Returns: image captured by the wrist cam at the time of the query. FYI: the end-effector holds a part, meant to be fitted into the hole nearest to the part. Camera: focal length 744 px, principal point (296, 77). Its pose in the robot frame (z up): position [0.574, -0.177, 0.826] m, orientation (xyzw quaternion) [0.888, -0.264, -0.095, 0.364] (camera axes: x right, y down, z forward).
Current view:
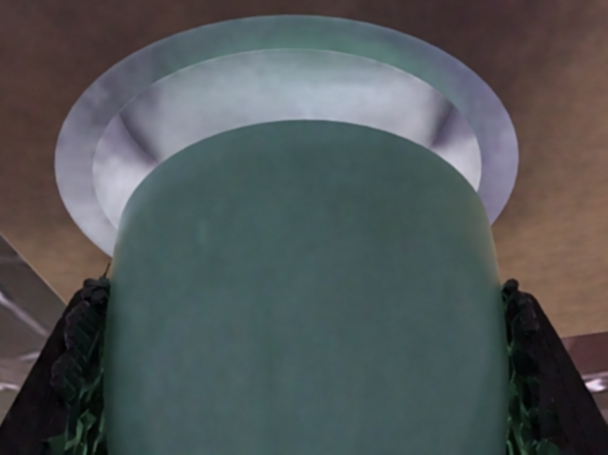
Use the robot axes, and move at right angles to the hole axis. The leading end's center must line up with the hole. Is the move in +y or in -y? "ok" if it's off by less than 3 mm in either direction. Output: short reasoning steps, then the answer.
Move right ≈ -2.3 mm, along [0.85, -0.52, 0.00]
Move away from the camera ≈ -3.8 mm, along [-0.52, -0.85, 0.00]
y: -2.3 × -0.52 + -3.8 × -0.85 = 4.4 mm
Answer: +y
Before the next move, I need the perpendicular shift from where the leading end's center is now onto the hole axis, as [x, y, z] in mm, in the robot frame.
[0.0, 4.4, 0.0]
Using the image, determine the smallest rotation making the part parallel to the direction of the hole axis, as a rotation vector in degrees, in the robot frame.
[6, -2, 0]
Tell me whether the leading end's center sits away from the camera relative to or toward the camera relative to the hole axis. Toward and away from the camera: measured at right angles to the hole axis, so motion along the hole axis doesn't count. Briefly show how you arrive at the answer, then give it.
Leading end at (303, 258), hole at (288, 190)
Gap along the axis ≈ 11.1 mm
Pushed straight in, it lands at (301, 203)
Its miss has a component of 13.1 px away from the camera
Scale that way ≈ 3.49 px/mm
Offset = 13.1 / 3.49 = 3.8 mm
Answer: away
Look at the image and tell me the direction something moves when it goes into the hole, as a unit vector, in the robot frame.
[0.00, 0.00, -1.00]
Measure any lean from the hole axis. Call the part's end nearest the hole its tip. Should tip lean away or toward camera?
toward
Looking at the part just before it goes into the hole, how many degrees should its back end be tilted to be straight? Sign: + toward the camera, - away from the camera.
-7°
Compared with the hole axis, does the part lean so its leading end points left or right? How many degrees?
1° right
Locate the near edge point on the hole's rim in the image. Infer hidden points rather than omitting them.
(282, 48)
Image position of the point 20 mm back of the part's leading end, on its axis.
(305, 370)
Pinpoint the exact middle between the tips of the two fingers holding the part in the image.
(304, 297)
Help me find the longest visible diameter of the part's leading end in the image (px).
374
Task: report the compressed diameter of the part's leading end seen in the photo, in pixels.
242
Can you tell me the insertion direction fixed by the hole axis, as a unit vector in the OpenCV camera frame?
[-0.02, -0.70, 0.72]
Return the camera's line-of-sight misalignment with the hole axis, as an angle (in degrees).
53
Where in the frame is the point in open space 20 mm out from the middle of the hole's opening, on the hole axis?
(290, 296)
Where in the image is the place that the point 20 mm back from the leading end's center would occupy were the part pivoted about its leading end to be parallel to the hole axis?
(308, 378)
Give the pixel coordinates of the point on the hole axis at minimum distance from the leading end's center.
(289, 246)
